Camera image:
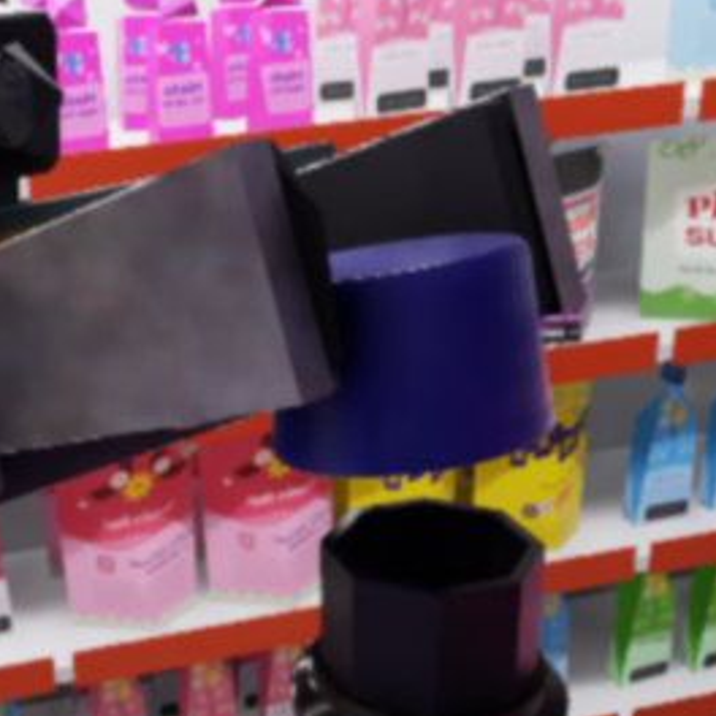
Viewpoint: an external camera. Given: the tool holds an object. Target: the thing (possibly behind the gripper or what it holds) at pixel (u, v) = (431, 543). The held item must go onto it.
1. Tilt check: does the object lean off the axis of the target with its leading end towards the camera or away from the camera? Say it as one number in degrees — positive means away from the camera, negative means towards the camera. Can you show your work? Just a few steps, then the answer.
Leading end at (411, 436)
10 mm back along its center line: (399, 343)
If it were straight, that would be at (413, 346)
The difference has a component of 3.8 px away from the camera
At about 3.07 px/mm, that's 3.8 / 3.07 = 1.2 mm
Its upper end leans asin(1.2 / 10) = 7° that way, so its leading end points towards the camera
Answer: -7
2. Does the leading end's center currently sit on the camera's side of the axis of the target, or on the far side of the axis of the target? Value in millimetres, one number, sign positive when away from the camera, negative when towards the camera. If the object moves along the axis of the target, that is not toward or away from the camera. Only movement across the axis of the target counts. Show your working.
Leading end at (411, 436), target at (431, 543)
Gap along the axis ≈ 11.5 mm
Pushed straight on, it lands at (408, 534)
Its miss has a component of 7.3 px away from the camera
Scale that way ≈ 4.19 px/mm
Offset = 7.3 / 4.19 = 1.7 mm
Answer: 1.7
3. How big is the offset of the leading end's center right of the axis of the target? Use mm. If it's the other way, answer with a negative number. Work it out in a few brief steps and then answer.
Leading end at (411, 436), target at (431, 543)
Gap along the axis ≈ 11.5 mm
Pushed straight on, it lands at (408, 534)
Its miss has a component of 23.6 px left
Scale that way ≈ 9.63 px/mm
Offset = 23.6 / 9.63 = 2.5 mm
Answer: -2.5
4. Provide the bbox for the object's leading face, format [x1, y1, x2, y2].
[275, 401, 555, 478]
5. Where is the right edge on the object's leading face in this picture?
(554, 421)
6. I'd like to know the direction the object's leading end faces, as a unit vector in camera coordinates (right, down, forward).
[0.18, 0.96, 0.23]
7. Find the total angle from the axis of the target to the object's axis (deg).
11
